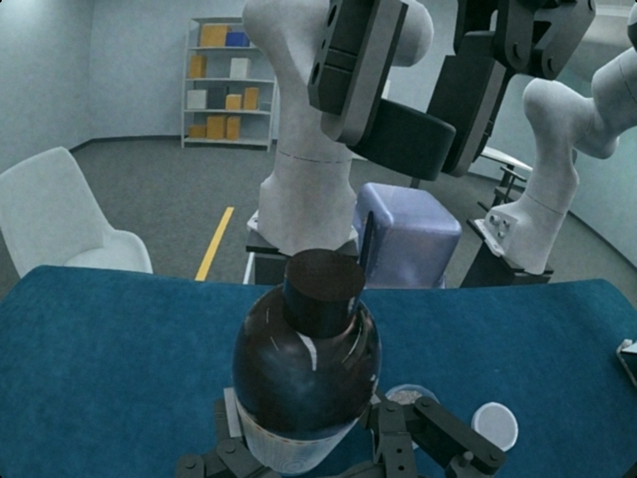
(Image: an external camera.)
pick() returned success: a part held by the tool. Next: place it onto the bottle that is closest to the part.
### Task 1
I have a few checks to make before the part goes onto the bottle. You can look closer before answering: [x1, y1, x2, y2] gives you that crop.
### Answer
[250, 40, 580, 370]
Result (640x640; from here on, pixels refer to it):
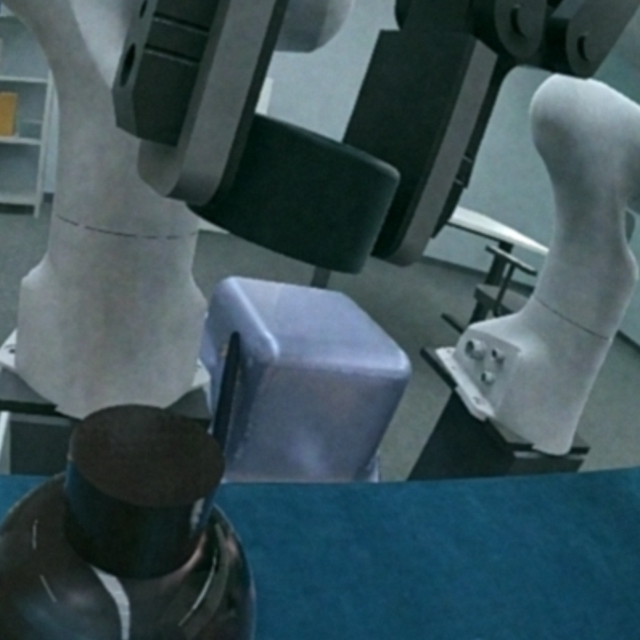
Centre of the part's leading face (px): (275, 233)
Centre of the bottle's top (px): (148, 449)
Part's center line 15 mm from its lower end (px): (308, 139)
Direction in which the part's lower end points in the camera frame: [-0.26, 0.83, 0.50]
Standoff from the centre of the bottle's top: 32.7 mm
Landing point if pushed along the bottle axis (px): (225, 414)

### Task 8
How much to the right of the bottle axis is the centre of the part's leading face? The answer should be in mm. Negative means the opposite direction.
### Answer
10.7

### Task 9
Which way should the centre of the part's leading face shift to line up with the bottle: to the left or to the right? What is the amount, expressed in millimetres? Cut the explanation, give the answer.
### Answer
Left, 10.7 mm

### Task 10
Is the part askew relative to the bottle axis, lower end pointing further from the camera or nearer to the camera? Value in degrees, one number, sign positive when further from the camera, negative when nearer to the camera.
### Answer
-3

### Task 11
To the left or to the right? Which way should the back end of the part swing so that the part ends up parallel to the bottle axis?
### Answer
Left

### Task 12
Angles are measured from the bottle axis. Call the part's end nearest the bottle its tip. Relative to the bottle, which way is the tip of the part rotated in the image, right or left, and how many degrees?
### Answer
Left, 6 degrees

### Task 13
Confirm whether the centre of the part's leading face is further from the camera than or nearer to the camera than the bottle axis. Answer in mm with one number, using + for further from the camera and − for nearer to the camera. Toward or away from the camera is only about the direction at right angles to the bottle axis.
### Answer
14.9

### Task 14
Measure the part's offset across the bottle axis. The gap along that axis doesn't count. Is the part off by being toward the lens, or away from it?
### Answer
Away from the lens, 14.9 mm.
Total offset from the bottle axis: 18.4 mm
